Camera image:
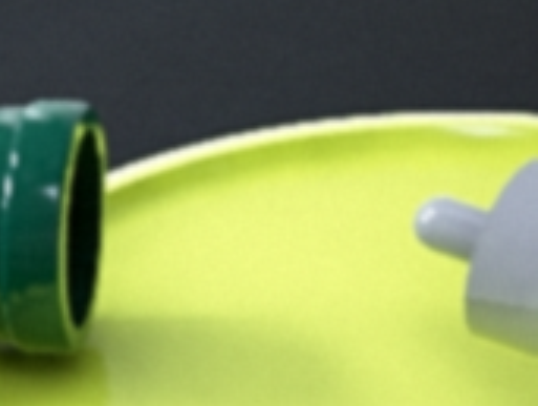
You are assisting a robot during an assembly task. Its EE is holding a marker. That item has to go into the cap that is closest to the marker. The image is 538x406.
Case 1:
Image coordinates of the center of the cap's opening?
(83, 228)
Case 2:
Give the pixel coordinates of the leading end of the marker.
(416, 216)
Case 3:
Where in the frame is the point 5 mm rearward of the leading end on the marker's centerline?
(479, 237)
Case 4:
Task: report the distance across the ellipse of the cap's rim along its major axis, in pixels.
200
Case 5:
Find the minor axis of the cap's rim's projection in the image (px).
36
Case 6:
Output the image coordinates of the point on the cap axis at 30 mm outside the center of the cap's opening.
(498, 250)
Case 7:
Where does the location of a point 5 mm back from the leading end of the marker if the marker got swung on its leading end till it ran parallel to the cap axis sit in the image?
(488, 219)
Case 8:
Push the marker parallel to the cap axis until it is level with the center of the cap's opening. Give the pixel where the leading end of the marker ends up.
(74, 199)
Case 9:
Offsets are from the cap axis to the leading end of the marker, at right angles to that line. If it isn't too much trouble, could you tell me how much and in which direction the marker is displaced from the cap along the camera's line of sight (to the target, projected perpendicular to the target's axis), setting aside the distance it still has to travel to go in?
4.5 mm toward the camera
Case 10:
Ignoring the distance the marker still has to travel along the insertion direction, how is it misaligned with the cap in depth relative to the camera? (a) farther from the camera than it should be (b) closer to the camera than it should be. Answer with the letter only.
b
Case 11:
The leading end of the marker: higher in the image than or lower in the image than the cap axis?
Higher
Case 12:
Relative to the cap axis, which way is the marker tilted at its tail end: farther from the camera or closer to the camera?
Closer
